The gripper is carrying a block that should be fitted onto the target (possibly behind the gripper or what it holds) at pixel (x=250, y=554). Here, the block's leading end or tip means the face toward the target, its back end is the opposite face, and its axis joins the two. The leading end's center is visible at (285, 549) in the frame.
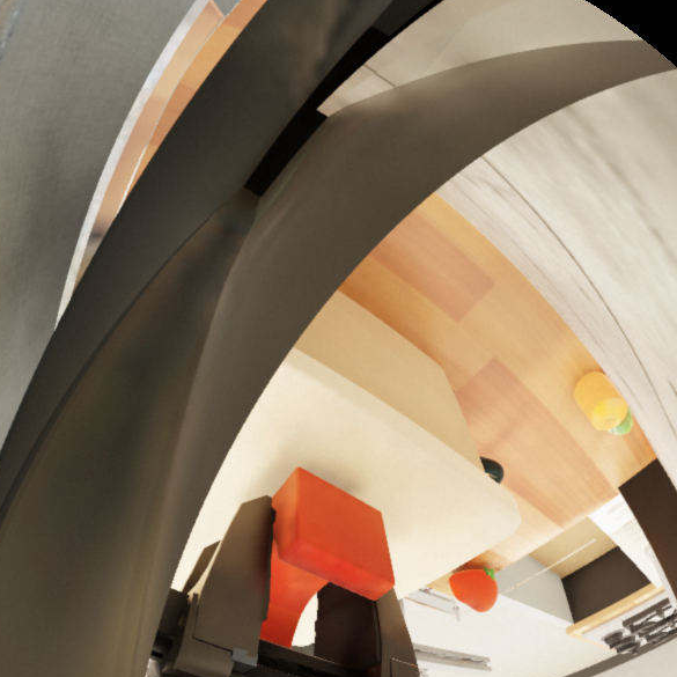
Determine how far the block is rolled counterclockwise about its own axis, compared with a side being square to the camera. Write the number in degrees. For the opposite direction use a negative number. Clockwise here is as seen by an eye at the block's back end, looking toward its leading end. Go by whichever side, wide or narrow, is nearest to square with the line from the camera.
-31
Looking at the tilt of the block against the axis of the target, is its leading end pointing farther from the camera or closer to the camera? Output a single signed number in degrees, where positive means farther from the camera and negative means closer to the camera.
10
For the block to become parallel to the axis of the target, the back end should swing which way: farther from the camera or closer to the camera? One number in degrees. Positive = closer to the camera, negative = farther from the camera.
-10
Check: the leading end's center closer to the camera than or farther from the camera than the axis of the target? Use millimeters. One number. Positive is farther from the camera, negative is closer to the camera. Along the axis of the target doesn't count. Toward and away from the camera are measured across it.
-19
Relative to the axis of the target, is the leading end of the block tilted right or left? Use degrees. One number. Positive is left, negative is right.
-1
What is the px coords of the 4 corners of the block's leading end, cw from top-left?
(298, 463), (382, 510), (275, 608), (204, 580)
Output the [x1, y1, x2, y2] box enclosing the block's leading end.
[204, 463, 382, 608]
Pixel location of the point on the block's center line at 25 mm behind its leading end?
(282, 613)
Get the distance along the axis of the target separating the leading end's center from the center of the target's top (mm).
9 mm
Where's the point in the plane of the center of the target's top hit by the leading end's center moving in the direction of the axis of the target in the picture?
(285, 526)
